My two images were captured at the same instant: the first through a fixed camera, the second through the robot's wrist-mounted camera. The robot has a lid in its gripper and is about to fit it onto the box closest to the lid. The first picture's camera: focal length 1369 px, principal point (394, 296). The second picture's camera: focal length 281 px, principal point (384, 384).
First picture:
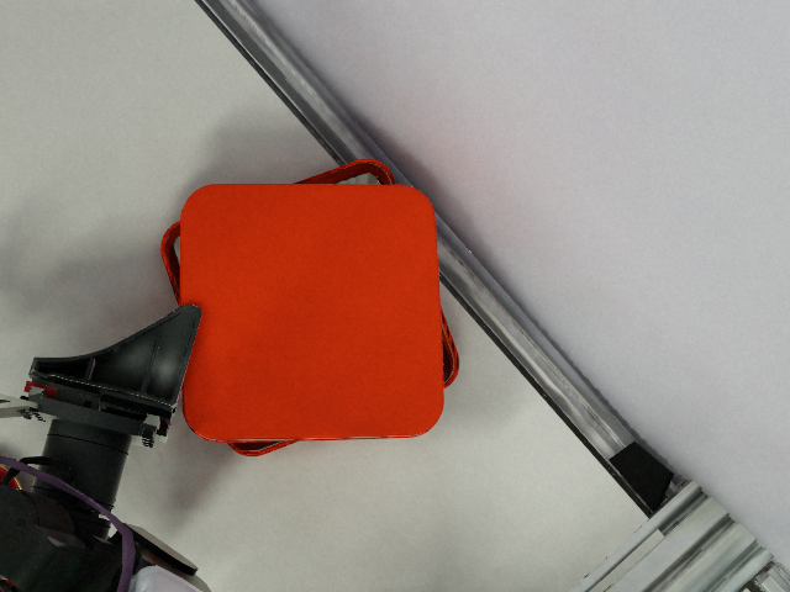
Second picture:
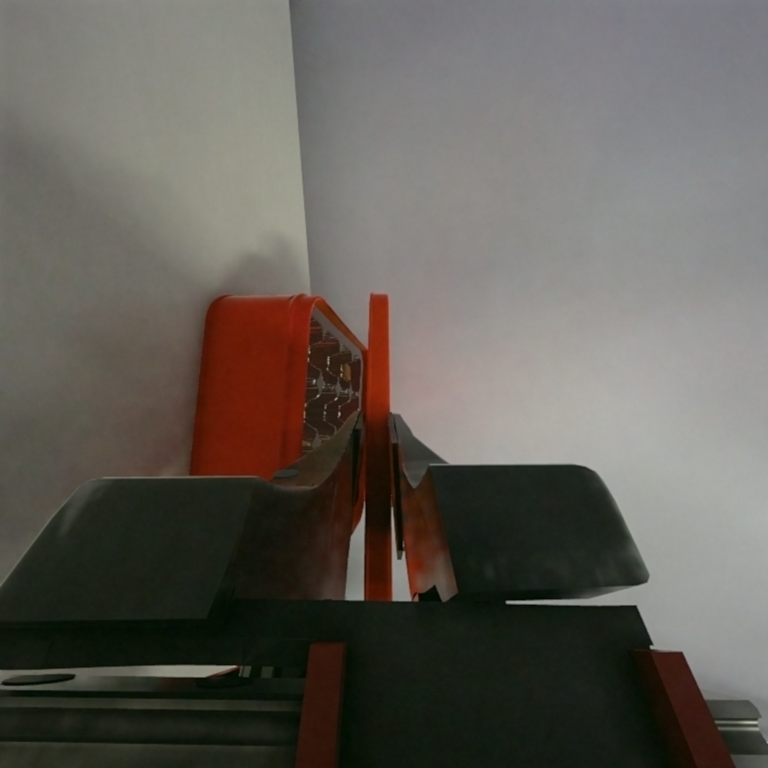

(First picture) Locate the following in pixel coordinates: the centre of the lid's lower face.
(311, 311)
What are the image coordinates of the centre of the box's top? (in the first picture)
(310, 304)
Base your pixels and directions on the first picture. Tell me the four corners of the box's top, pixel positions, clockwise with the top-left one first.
(152, 229), (384, 150), (467, 378), (234, 463)
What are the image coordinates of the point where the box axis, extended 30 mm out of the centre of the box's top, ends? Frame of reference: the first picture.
(310, 299)
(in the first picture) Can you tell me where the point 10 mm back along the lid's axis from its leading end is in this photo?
(313, 308)
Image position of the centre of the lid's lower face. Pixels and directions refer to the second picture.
(374, 451)
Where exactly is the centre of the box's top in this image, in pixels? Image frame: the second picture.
(347, 440)
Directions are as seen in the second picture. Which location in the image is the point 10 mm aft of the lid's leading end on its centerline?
(387, 451)
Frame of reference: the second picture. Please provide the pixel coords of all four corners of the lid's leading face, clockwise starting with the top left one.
(369, 272), (378, 388), (377, 566), (360, 669)
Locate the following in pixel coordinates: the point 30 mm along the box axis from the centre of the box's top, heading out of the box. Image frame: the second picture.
(383, 442)
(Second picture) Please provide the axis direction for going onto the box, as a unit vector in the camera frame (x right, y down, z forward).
[-0.99, -0.03, 0.14]
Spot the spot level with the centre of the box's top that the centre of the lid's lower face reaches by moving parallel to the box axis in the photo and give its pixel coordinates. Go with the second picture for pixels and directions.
(345, 449)
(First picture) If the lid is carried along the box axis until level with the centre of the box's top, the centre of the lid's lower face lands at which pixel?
(311, 314)
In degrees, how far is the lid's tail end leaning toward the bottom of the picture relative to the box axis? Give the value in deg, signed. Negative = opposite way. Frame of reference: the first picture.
-5
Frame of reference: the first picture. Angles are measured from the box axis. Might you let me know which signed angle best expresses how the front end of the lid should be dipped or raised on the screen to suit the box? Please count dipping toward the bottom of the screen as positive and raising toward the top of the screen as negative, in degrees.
-5°
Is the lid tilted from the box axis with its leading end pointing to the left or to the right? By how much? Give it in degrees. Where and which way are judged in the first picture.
6 degrees left
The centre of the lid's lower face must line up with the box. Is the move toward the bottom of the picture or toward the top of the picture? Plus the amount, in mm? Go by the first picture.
7.6 mm up
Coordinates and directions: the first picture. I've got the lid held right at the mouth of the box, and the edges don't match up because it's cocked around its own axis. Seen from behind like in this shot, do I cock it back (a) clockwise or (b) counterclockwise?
b
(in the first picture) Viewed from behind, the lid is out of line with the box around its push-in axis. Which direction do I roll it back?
Counterclockwise
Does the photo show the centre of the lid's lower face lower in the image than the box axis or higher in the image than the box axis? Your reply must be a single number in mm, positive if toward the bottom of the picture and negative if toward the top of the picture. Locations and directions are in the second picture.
7.6
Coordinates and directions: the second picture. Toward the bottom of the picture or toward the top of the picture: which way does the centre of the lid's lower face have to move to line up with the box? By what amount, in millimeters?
7.6 mm up
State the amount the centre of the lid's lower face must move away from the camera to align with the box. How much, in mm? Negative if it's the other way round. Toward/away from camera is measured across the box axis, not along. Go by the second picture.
0.7
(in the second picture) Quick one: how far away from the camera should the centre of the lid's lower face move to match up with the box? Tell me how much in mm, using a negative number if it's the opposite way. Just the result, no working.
0.7
